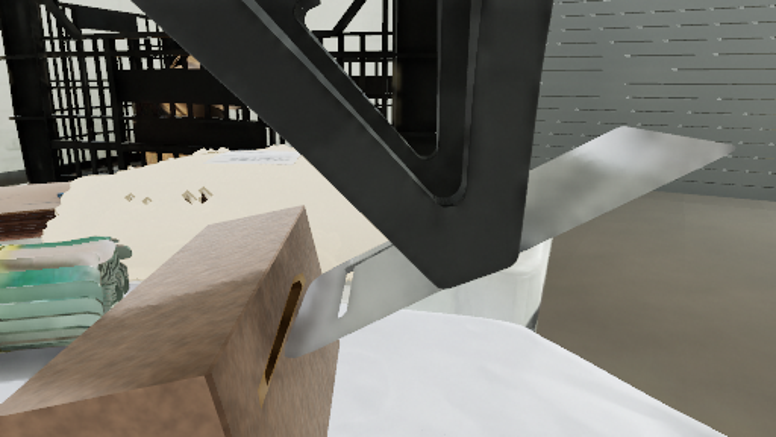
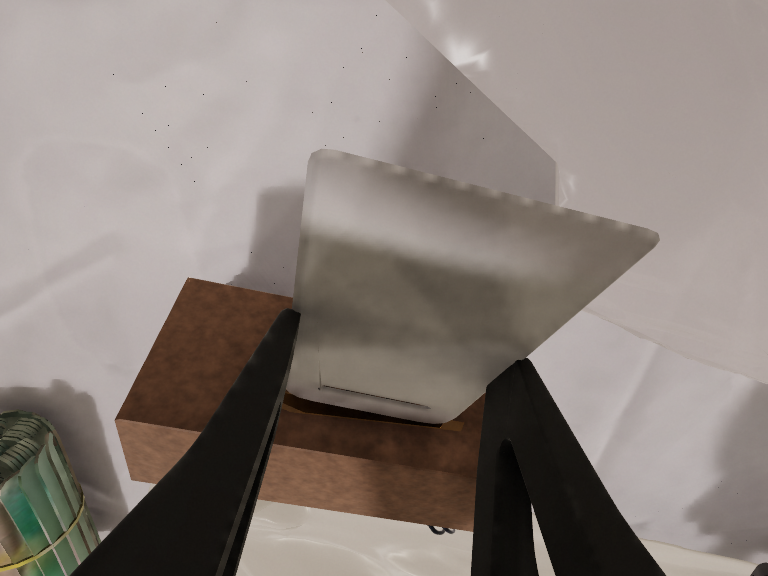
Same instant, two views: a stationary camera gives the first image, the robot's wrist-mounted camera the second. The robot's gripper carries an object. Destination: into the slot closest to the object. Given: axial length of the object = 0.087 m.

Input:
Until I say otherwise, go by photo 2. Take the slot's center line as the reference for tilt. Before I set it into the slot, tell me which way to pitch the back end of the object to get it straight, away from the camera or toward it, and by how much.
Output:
Away from the camera by 15°

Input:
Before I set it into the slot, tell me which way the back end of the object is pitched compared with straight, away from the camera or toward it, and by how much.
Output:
Toward the camera by 15°

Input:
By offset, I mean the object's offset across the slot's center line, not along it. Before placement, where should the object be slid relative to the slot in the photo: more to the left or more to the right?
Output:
It should be slid more to the left.
